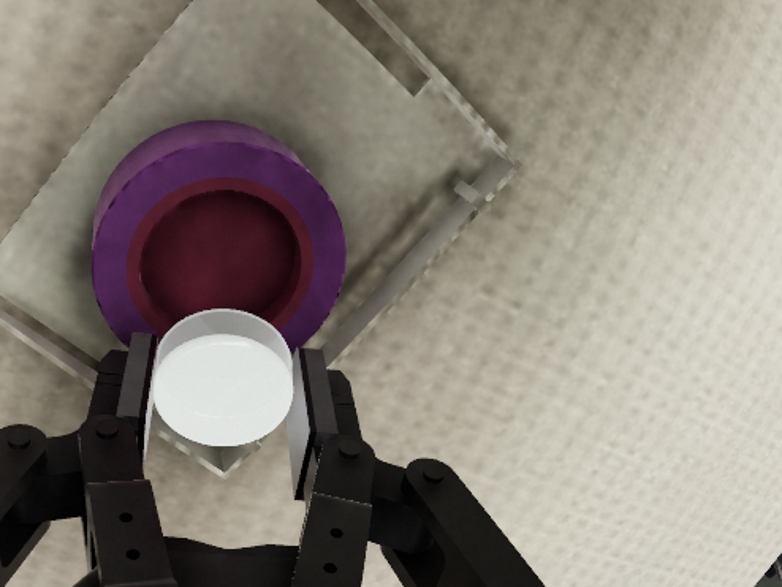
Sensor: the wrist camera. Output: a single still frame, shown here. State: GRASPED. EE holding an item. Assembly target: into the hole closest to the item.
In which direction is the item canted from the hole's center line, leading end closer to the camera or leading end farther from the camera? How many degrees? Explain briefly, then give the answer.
If it were straight, the item would be seen about 31° from end-on
It's seen about 36° from end-on
Its tail end leans 36 - 31 = 5° farther from the camera, so its leading end points closer to the camera
So: 5 deg closer
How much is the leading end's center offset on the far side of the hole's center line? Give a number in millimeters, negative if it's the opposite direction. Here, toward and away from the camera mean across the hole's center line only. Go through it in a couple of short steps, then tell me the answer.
Leading end at (223, 366), hole at (221, 268)
Gap along the axis ≈ 4.5 mm
Pushed straight in, it lands at (221, 358)
Its miss has a component of 86.4 px farther from the camera
Scale that way ≈ 3.3 px/mm
Offset = 86.4 / 3.3 = 26.2 mm
So: 26.2
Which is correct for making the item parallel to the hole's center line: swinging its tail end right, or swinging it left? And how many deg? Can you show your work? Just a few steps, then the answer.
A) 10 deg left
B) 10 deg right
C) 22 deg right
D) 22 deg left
Leading end at (223, 366)
10 mm back along its center line: (222, 389)
If it were straight, that would be at (228, 385)
The difference has a component of 6.4 px left
At about 3.81 px/mm, that's 6.4 / 3.81 = 1.7 mm
Its tail end leans asin(1.7 / 10) = 10° that way, so its leading end points right
So: B
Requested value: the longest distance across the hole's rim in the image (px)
163
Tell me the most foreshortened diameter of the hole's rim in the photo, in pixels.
149
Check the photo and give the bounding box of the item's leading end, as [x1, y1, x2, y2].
[154, 308, 291, 418]
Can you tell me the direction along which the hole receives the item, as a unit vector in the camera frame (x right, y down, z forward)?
[-0.14, -0.44, 0.89]
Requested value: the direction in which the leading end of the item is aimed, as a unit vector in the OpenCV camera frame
[0.00, -0.55, 0.84]
